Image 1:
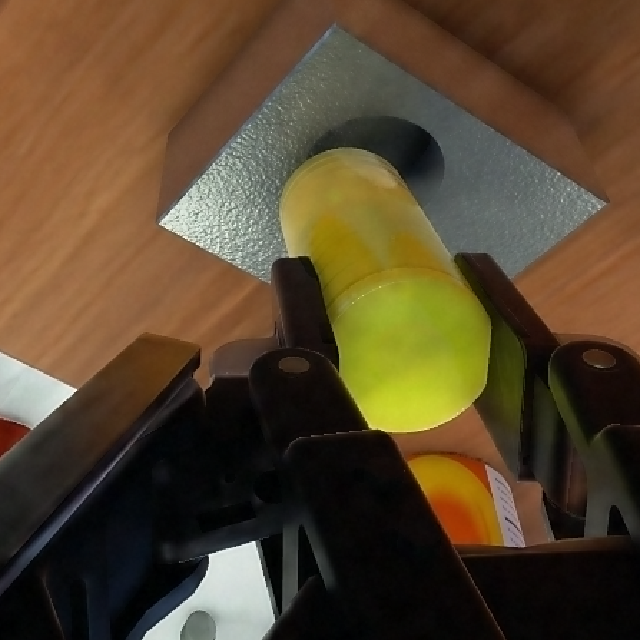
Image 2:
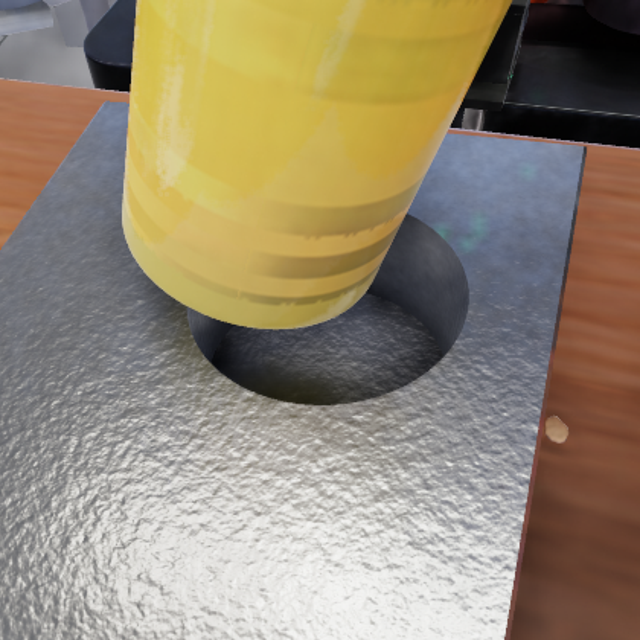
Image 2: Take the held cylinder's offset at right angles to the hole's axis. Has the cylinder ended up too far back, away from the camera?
Yes
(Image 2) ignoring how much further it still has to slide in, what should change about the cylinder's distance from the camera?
make it closer
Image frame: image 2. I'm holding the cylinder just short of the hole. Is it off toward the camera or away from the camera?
It's off away from the camera.
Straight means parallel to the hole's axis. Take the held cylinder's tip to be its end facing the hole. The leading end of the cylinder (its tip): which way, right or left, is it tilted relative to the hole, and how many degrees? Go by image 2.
Left, 18°
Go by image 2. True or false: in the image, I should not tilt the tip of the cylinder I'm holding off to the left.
True
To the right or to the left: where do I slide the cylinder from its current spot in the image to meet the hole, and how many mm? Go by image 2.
To the right, 8 mm
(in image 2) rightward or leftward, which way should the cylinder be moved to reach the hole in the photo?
rightward
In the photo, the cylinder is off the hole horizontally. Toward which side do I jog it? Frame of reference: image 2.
The right side
